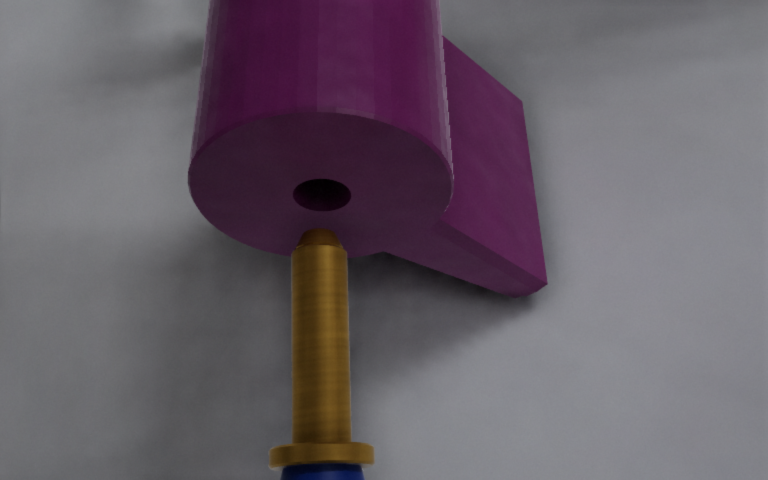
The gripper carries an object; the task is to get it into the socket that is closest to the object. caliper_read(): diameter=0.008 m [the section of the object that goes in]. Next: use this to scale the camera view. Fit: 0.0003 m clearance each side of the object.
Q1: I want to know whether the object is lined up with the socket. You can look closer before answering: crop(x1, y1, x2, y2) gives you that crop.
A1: crop(110, 80, 510, 480)
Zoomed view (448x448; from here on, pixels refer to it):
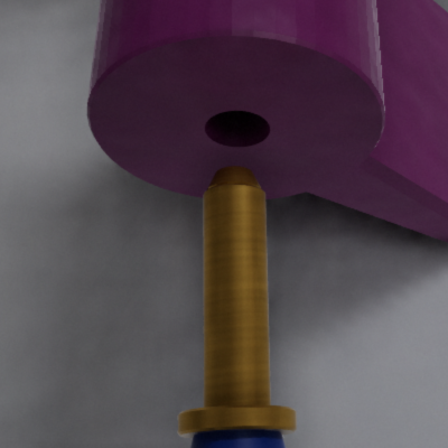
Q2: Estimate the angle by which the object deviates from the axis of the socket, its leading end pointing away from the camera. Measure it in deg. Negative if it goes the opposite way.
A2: -11
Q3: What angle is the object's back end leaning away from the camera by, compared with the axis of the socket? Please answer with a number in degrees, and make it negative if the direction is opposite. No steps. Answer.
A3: 11
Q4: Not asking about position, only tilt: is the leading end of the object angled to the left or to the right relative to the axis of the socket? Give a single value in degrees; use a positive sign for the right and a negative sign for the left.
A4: -2
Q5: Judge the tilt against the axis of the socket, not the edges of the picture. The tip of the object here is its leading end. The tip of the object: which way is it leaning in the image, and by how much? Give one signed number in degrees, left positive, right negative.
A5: 2°
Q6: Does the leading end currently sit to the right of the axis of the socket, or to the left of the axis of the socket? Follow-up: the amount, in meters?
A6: 0.000 m
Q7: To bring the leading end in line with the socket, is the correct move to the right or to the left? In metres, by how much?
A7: 0.000 m
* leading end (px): (234, 171)
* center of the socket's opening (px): (237, 129)
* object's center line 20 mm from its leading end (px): (236, 324)
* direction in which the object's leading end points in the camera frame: [-0.04, -0.94, 0.34]
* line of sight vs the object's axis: 70°
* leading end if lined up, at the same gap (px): (236, 170)
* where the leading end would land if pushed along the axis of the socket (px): (235, 130)
